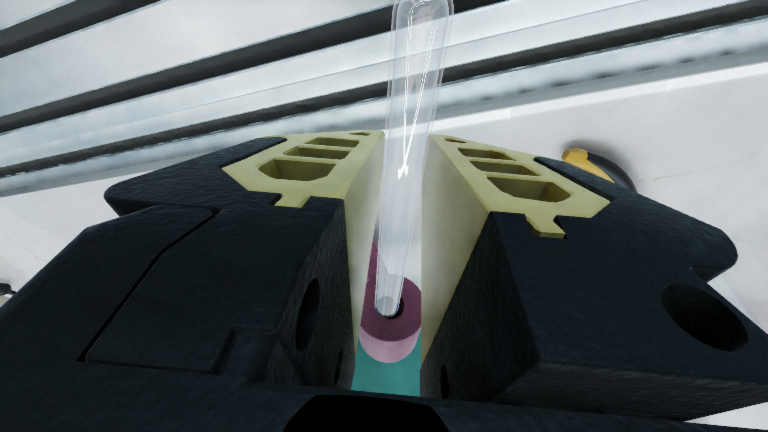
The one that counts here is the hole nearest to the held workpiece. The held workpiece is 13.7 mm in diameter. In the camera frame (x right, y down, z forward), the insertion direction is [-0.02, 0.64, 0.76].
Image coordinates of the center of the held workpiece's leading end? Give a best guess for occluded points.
(386, 305)

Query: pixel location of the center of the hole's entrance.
(390, 304)

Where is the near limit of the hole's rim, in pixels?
(389, 318)

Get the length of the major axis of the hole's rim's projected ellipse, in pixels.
28

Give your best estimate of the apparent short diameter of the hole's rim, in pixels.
27

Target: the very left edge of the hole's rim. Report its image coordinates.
(376, 303)

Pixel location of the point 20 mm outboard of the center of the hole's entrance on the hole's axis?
(391, 289)

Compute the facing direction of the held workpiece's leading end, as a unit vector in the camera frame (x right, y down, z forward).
[-0.05, 0.67, 0.74]

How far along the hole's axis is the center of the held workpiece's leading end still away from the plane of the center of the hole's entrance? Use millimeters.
2 mm

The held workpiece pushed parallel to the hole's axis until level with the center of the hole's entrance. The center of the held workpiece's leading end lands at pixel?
(386, 307)

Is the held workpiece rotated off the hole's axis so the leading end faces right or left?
left

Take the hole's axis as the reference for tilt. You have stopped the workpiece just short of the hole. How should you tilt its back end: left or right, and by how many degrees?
Left, 2°

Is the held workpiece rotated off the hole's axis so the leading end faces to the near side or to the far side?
near side

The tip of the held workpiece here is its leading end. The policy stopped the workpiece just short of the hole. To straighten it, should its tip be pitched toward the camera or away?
Its tip should be pitched away from the camera.

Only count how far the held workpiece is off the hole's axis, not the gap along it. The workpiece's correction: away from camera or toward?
Away from the camera.

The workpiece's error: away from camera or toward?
Toward the camera.
